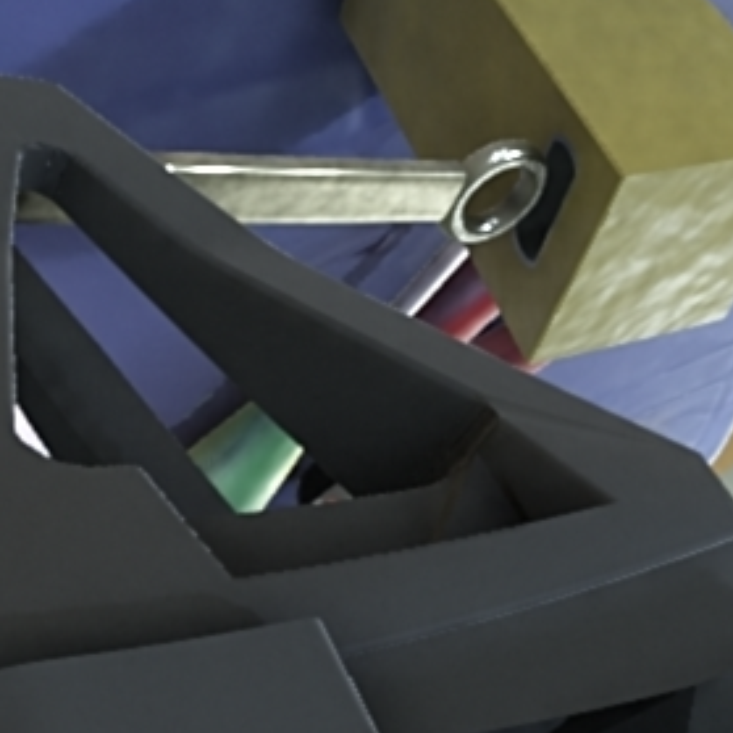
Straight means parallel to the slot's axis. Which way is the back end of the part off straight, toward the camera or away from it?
Toward the camera, by 14.6°.
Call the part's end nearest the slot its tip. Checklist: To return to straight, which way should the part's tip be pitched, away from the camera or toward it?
The tip should be pitched 14.6° toward the camera.
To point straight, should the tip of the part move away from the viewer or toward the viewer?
toward
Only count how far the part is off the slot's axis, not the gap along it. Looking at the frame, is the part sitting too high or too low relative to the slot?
Too high
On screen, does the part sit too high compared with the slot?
Yes
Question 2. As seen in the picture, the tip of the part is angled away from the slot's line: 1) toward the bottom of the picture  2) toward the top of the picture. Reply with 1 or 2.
1
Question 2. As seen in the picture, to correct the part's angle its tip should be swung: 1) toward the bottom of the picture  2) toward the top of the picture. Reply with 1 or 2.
2
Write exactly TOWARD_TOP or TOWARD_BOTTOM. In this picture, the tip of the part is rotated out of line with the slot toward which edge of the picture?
TOWARD_BOTTOM
